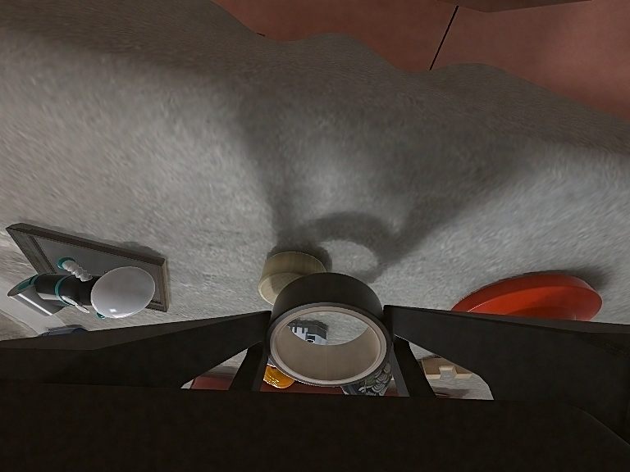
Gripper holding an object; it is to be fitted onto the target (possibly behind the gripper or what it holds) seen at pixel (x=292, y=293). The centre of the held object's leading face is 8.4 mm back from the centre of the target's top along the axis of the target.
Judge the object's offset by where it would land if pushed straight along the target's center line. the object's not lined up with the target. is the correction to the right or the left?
to the left

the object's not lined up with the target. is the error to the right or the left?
to the right

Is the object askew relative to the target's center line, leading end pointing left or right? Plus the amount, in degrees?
1° right

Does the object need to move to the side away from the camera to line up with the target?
No

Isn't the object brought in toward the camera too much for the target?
No

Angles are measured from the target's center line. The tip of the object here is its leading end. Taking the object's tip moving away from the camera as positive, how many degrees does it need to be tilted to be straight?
-15°

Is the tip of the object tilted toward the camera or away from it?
away
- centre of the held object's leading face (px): (327, 315)
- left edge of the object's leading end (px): (273, 311)
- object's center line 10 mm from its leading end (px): (327, 334)
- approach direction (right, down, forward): [0.04, -0.67, 0.74]
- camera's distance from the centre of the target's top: 10.9 cm
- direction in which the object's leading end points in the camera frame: [0.05, -0.45, 0.89]
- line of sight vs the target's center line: 57°
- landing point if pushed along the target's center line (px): (327, 299)
